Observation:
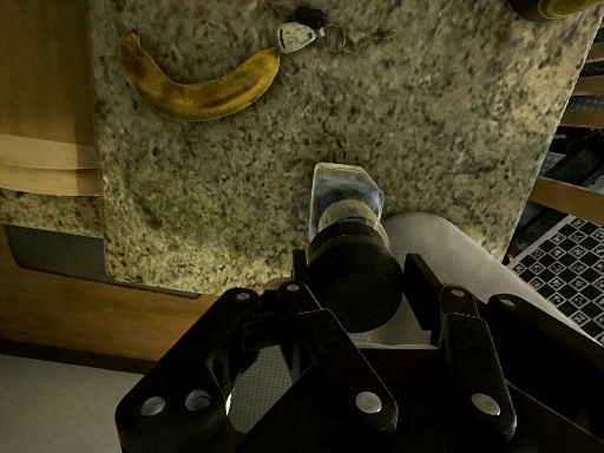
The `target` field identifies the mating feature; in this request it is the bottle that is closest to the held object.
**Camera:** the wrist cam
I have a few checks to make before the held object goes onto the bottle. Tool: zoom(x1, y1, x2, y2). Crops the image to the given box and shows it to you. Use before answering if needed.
zoom(270, 180, 410, 320)
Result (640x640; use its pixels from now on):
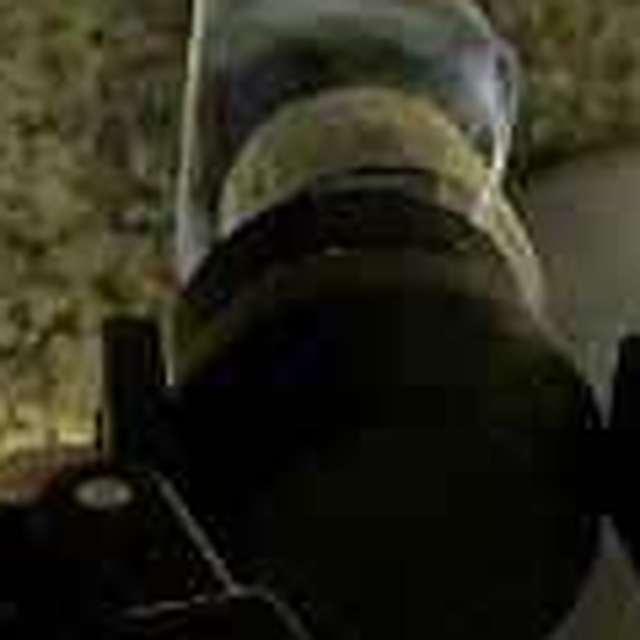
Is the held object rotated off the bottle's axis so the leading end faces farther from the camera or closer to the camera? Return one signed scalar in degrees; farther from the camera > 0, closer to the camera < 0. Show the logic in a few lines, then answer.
If it were straight, the held object would be seen about 26° from end-on
It's seen about 35° from end-on
Its rear end leans 35 - 26 = 9° farther from the camera, so its leading end points closer to the camera
So: -9
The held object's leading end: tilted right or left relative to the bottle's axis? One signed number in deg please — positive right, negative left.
0
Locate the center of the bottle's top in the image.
[384, 322]
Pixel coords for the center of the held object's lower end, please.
[347, 343]
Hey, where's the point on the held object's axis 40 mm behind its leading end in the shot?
[395, 553]
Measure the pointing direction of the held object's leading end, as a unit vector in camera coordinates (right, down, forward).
[-0.01, -0.49, 0.87]
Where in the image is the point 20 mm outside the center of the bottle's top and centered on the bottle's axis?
[403, 390]
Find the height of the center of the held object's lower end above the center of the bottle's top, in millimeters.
5.4 mm
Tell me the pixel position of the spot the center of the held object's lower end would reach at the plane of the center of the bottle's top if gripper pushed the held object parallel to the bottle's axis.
[344, 326]
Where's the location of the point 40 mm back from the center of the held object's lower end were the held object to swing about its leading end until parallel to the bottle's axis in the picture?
[382, 505]
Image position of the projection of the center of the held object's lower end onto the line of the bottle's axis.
[388, 339]
